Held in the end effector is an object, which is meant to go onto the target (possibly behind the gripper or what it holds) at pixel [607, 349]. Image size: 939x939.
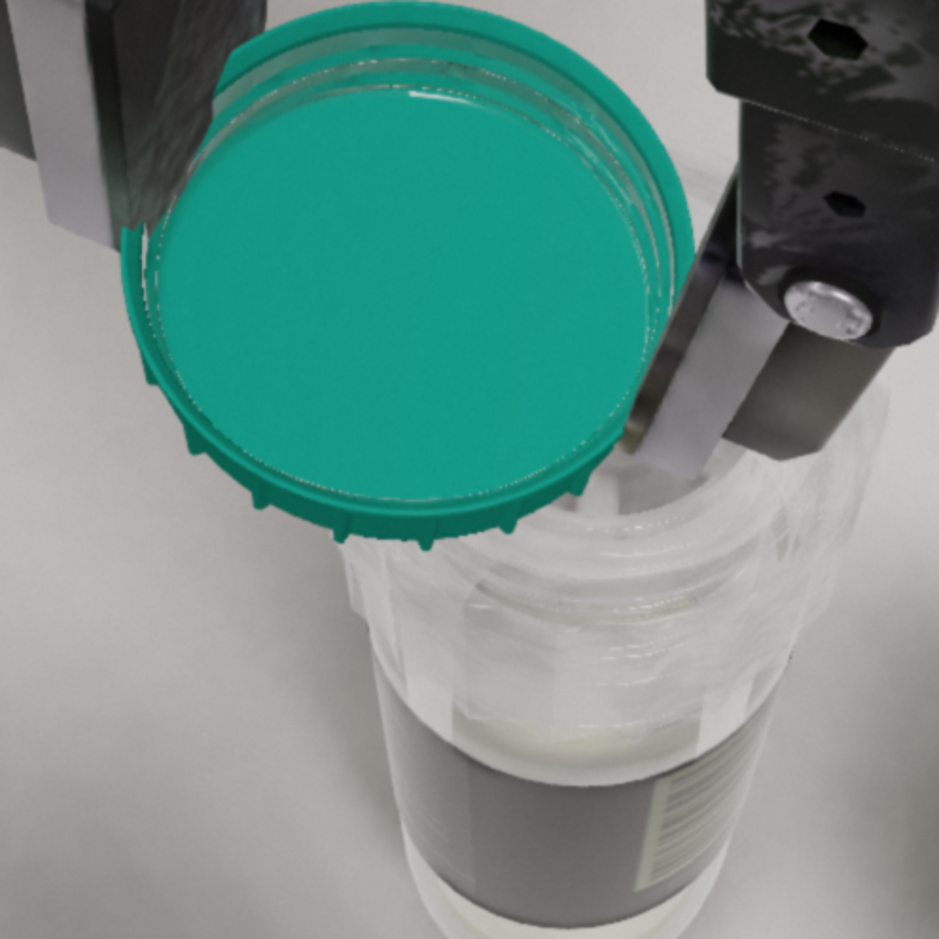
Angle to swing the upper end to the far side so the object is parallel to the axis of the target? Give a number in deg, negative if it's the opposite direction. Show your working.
If it were straight, the object would be seen about 31° from end-on
It's seen about 22° from end-on
Its upper end leans 31 - 22 = 9° to the near side, so its lower end points to the far side
Answer: 9

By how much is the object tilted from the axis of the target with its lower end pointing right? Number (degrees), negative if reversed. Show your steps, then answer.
Lower end at [410, 308]
10 mm back along its center line: [418, 256]
If it were straight, that would be at [404, 238]
The difference has a component of 14.7 px right
At about 14.21 px/mm, that's 14.7 / 14.21 = 1.0 mm
Its upper end leans asin(1.0 / 10) = 6° that way, so its lower end points left
Answer: -6

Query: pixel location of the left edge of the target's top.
[364, 347]

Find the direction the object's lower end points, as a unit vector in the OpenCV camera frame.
[-0.31, 0.32, 0.90]

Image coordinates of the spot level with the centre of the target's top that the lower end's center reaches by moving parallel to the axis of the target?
[412, 339]

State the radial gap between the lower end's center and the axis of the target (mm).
15.2 mm

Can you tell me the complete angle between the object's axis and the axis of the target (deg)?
10 deg
